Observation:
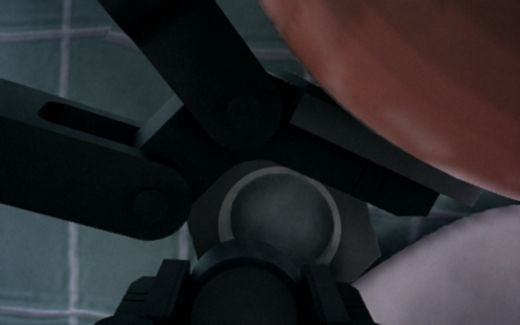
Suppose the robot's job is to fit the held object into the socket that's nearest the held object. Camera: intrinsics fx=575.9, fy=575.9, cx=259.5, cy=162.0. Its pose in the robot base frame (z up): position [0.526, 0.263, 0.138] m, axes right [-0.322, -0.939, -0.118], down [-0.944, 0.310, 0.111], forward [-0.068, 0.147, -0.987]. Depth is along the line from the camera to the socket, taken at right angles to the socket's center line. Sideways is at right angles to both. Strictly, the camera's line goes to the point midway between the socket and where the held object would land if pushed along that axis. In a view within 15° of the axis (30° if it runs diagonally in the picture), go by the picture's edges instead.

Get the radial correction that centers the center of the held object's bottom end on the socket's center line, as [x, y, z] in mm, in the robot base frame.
[12.1, -13.1, 0.0]

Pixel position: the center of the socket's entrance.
[278, 227]

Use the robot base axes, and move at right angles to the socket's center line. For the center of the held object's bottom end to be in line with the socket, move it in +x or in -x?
+x

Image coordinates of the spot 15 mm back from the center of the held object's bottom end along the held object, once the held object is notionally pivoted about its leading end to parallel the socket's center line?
[235, 311]

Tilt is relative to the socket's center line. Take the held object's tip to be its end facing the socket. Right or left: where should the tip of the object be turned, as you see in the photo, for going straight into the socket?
right

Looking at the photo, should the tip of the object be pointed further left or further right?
It should be pointed further right.

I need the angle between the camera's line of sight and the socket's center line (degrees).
14 deg

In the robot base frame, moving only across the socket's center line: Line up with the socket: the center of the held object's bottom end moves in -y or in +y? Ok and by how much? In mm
-y, 13.1 mm

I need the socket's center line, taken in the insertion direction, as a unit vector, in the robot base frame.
[0.00, 0.00, -1.00]

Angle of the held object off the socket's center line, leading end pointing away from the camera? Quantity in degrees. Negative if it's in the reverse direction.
-1

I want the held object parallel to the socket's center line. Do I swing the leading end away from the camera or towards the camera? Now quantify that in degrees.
Away, 1 deg

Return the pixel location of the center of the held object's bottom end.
[244, 291]

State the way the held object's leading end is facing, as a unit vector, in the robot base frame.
[0.11, 0.12, -0.99]

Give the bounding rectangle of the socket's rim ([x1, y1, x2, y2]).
[224, 173, 334, 281]

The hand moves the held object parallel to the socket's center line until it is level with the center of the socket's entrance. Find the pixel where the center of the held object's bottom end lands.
[249, 280]

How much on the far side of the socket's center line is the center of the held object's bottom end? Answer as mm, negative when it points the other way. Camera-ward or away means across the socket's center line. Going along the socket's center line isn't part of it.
17.7

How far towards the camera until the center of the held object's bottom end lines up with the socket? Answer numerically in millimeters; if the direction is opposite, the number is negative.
17.7
